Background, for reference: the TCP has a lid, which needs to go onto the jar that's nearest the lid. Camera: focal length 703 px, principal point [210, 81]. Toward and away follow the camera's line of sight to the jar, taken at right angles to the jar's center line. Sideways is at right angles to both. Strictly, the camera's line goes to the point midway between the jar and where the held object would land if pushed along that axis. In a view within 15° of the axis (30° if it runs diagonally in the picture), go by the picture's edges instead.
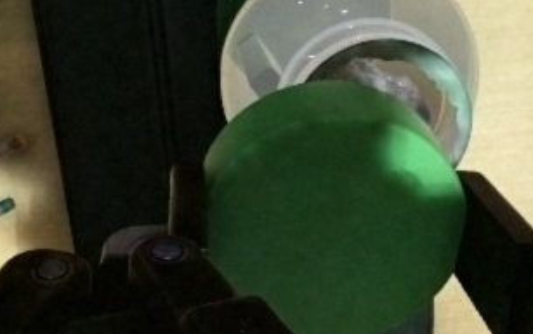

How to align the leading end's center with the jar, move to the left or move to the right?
Right
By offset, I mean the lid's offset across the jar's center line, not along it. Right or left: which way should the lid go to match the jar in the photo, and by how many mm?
Right, 20.7 mm
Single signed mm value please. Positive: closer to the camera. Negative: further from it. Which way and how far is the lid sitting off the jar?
-0.9
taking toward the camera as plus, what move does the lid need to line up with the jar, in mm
+0.9 mm
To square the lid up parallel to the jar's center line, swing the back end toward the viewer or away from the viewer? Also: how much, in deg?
4° toward
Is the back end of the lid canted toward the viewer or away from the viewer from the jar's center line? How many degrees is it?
4° away
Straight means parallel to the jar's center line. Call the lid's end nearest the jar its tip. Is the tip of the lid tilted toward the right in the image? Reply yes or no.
yes
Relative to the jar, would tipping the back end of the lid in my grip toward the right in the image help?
Yes
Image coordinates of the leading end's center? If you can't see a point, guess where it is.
[321, 194]
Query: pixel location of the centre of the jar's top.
[380, 129]
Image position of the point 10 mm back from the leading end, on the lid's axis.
[328, 217]
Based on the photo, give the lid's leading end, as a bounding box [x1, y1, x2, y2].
[197, 79, 445, 294]
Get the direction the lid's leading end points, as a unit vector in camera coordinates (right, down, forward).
[-0.01, -0.38, 0.93]
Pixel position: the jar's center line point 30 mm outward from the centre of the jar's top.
[414, 179]
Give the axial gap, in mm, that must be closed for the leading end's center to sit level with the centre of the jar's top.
16.5 mm
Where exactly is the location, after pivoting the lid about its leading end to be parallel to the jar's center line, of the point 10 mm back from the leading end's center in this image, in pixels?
[328, 214]
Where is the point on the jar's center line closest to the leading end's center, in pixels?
[397, 154]
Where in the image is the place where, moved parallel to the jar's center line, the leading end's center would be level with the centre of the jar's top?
[311, 166]
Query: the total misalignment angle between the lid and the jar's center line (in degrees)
5
